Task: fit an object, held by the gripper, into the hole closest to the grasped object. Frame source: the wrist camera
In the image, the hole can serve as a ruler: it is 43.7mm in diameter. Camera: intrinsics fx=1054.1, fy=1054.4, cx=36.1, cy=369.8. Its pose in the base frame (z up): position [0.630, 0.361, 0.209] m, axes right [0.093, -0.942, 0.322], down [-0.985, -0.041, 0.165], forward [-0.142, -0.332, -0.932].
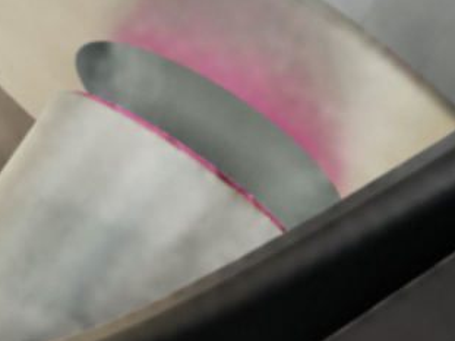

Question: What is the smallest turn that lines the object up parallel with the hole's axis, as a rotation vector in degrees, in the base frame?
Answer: [3, 5, -1]
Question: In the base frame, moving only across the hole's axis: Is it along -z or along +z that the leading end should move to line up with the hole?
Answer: +z
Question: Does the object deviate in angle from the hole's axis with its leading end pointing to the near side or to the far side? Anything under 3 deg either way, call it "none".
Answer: near side
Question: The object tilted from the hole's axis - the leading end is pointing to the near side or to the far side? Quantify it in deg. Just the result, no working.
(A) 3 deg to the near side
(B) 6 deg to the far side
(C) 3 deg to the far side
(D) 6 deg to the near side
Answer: D
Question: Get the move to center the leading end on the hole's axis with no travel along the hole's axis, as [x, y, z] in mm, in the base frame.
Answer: [0.6, 1.1, 3.5]
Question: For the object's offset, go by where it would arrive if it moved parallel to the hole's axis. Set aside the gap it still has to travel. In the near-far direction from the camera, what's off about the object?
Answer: It's too far from the camera.
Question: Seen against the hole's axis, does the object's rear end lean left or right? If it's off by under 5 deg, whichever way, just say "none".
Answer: none
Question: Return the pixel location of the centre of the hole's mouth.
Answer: x=206, y=144
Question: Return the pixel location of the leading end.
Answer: x=183, y=177
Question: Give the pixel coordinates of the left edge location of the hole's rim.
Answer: x=75, y=57
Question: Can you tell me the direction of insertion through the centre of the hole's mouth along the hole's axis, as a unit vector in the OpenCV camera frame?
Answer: [0.56, -0.83, 0.05]
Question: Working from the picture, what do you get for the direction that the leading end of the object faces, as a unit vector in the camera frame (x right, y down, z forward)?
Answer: [0.58, -0.81, -0.06]
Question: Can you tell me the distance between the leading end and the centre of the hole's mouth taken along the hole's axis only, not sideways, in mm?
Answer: 5
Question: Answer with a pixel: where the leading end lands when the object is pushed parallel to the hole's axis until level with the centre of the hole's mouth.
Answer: x=200, y=151
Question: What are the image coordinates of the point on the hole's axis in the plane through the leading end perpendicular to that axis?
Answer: x=188, y=171
